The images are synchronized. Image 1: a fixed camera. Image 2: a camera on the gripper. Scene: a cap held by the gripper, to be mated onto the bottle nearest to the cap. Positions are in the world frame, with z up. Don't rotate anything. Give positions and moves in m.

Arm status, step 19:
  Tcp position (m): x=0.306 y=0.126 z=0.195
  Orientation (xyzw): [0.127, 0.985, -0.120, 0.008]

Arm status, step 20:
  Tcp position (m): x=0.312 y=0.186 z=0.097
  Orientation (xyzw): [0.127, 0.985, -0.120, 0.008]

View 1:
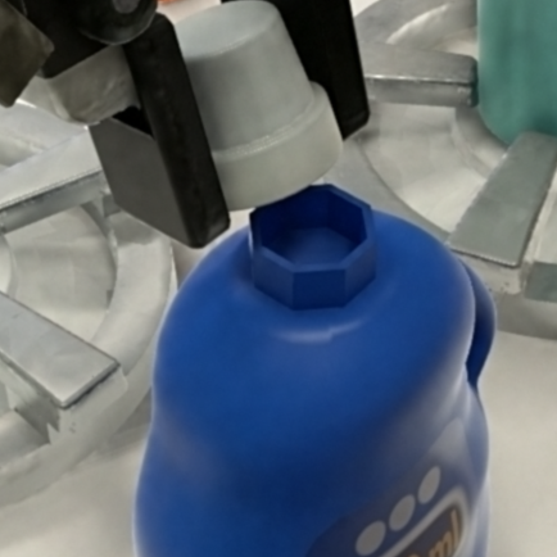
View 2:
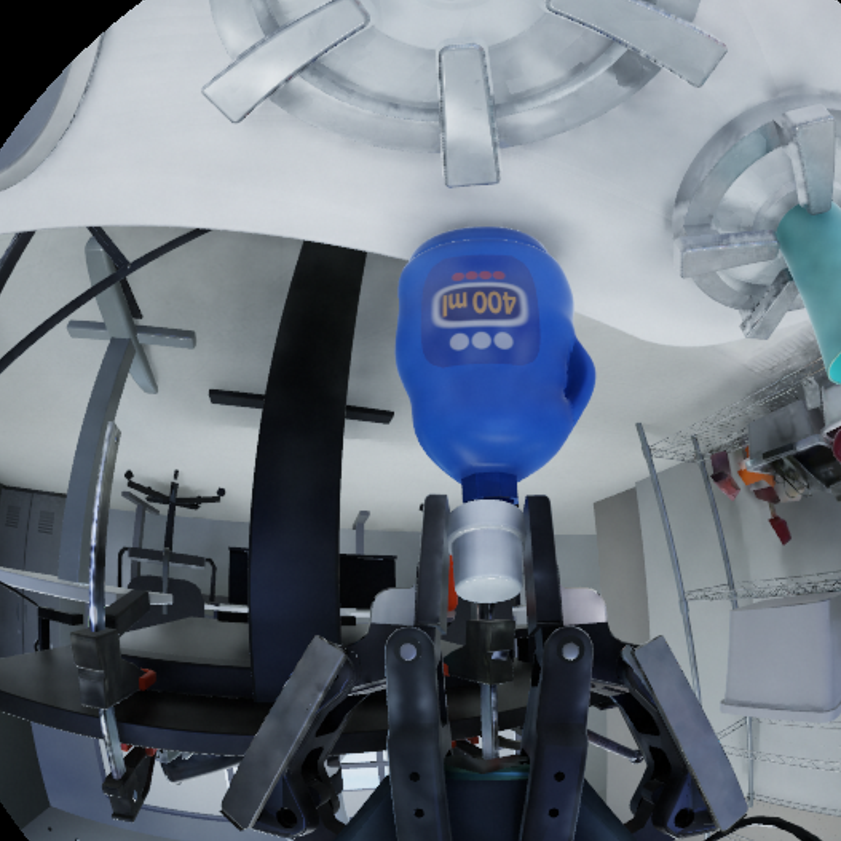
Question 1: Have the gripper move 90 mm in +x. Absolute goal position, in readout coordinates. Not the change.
x=0.402 y=0.186 z=0.097
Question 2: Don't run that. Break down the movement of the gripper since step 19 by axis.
x=0.006 y=0.060 z=-0.098
